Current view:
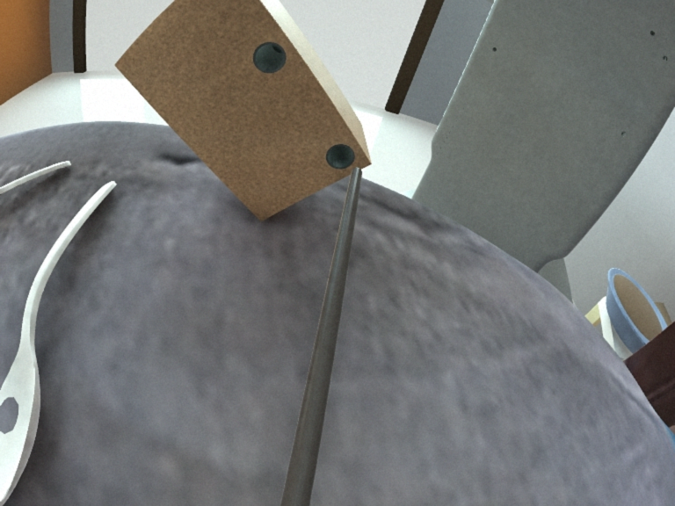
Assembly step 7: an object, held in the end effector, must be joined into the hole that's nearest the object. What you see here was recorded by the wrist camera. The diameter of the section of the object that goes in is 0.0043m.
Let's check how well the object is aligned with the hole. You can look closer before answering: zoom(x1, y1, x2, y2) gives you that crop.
zoom(290, 140, 400, 250)
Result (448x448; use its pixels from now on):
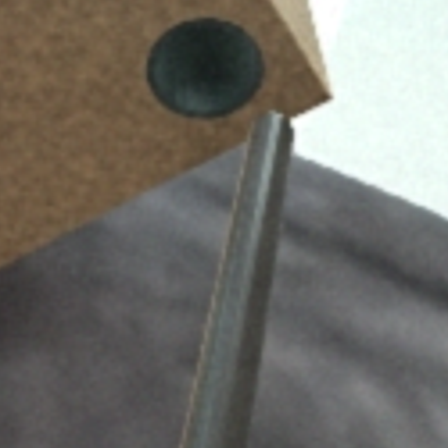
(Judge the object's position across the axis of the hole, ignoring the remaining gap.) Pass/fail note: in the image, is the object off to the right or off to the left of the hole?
Off to the right
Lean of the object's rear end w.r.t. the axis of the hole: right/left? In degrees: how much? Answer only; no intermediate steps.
Left, 9.8°
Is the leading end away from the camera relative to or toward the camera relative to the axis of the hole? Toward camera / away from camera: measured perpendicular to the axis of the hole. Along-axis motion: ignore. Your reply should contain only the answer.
Toward
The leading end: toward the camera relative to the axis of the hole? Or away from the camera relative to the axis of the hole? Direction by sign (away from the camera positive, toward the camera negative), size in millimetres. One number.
-1.0
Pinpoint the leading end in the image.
[273, 127]
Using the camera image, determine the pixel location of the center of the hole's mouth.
[205, 69]
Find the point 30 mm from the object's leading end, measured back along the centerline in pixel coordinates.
[233, 343]
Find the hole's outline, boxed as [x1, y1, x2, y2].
[155, 26, 254, 111]
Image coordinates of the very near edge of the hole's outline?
[199, 26]
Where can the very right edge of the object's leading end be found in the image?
[295, 126]
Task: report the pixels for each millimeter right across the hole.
10.2
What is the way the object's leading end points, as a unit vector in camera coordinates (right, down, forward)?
[0.14, -0.71, 0.69]
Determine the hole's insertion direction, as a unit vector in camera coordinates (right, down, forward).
[-0.03, -0.72, 0.69]
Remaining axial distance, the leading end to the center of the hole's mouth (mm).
13.9 mm
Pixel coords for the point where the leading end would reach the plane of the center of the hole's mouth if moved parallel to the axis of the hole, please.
[261, 54]
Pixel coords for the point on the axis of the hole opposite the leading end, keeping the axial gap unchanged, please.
[211, 143]
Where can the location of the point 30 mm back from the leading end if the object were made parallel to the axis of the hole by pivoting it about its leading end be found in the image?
[306, 346]
